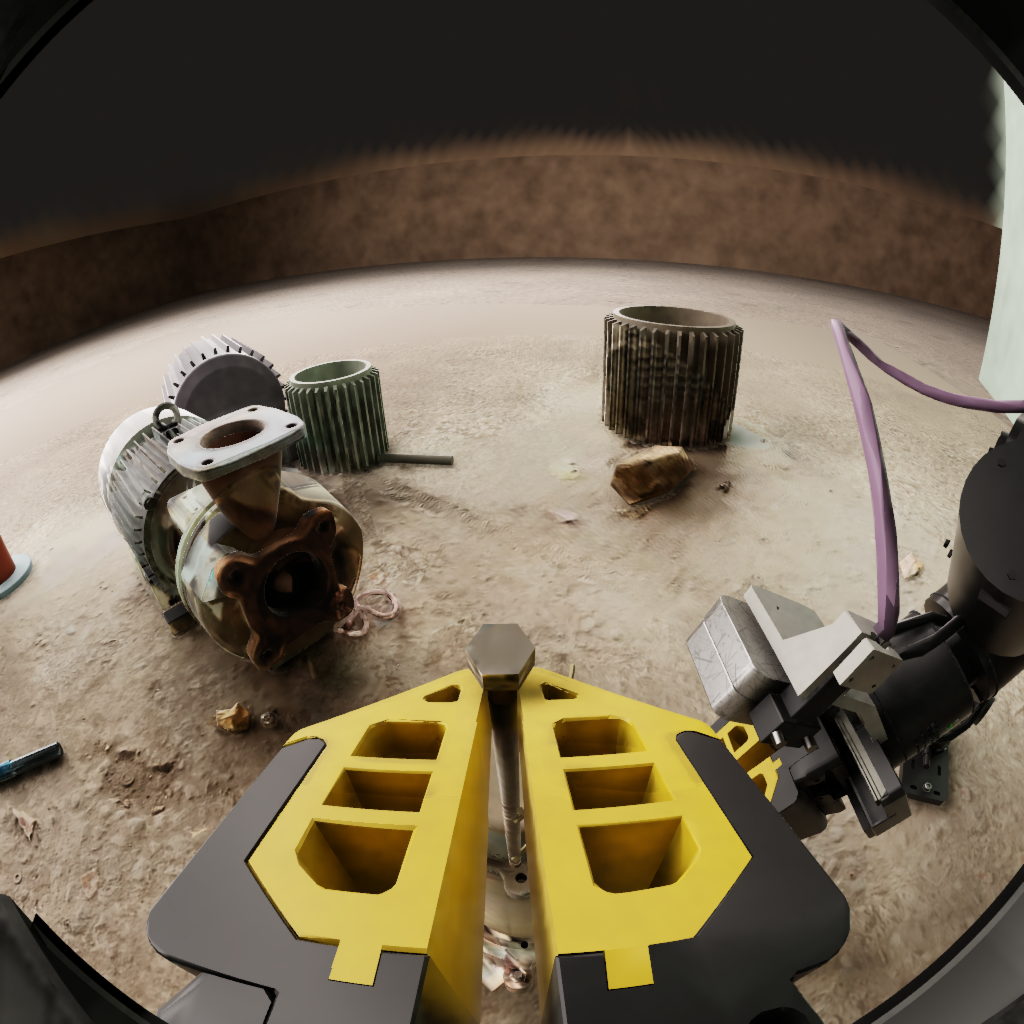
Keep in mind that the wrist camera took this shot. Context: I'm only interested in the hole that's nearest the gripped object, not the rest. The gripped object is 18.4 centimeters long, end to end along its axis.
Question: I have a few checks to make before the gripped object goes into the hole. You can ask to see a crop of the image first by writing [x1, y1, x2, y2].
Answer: [460, 800, 570, 910]
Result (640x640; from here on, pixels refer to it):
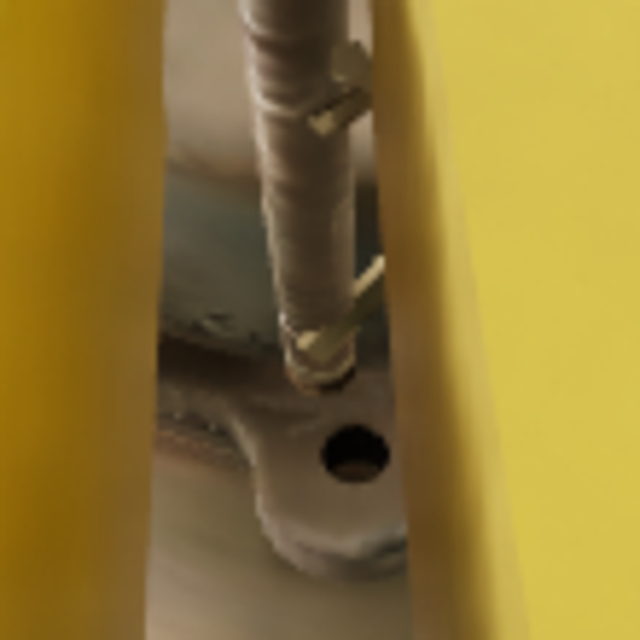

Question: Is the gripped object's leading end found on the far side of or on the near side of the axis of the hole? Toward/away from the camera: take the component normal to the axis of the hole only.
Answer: near side

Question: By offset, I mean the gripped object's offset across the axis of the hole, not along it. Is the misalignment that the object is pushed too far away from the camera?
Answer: No

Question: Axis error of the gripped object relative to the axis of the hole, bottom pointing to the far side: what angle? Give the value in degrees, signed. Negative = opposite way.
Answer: +11

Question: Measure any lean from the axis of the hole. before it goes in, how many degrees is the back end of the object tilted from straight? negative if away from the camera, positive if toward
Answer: +11°
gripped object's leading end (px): (321, 367)
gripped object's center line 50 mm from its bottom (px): (310, 236)
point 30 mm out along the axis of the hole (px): (348, 339)
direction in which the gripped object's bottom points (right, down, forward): [0.02, 0.75, 0.67]
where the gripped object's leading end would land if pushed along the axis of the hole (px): (332, 499)
